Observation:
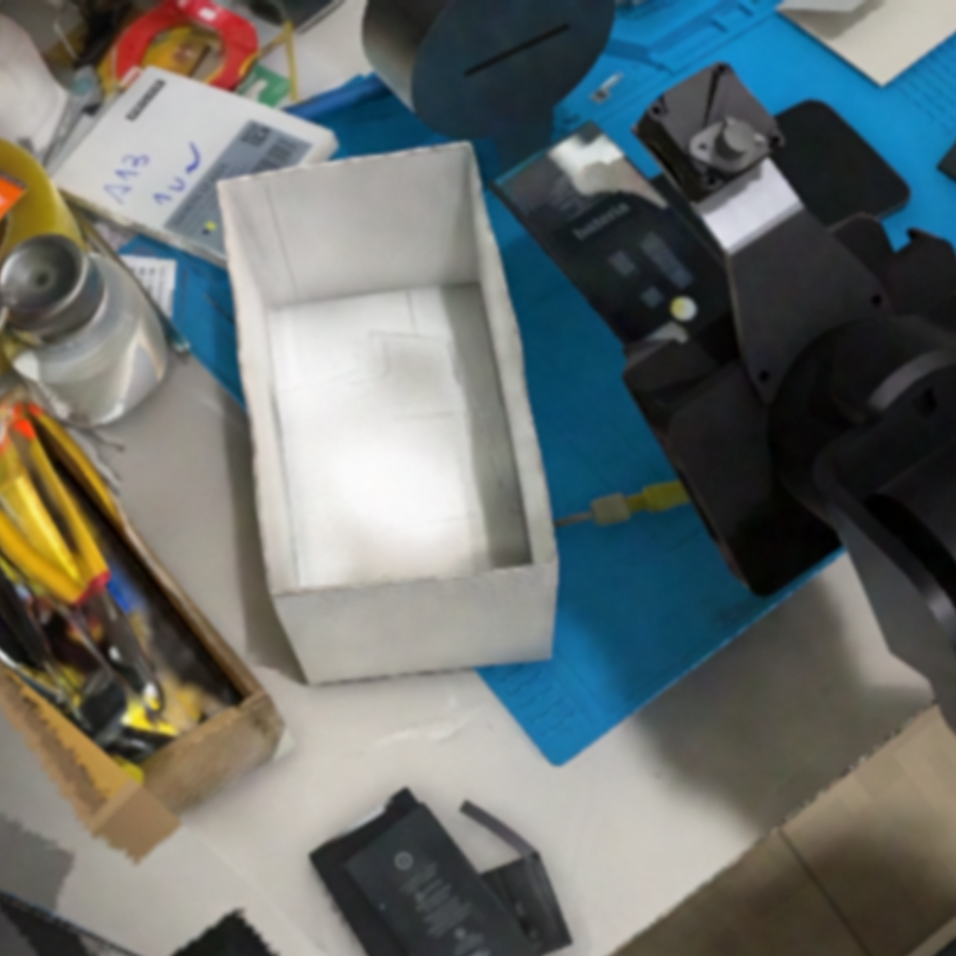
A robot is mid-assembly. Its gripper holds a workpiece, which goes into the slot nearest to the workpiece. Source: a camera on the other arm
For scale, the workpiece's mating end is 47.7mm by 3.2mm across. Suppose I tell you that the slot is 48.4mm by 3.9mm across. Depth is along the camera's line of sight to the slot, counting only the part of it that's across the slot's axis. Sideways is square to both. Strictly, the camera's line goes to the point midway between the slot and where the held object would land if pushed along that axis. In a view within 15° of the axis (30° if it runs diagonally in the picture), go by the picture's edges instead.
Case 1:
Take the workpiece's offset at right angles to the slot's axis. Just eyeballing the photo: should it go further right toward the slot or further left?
It should go further right.

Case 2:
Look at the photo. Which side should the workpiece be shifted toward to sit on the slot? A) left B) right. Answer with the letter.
B

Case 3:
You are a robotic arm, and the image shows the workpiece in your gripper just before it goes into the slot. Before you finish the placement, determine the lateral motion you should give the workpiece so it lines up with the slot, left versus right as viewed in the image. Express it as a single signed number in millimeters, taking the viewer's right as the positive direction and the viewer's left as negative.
+22 mm

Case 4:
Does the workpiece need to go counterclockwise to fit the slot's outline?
No

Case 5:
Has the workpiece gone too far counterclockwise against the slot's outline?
Yes
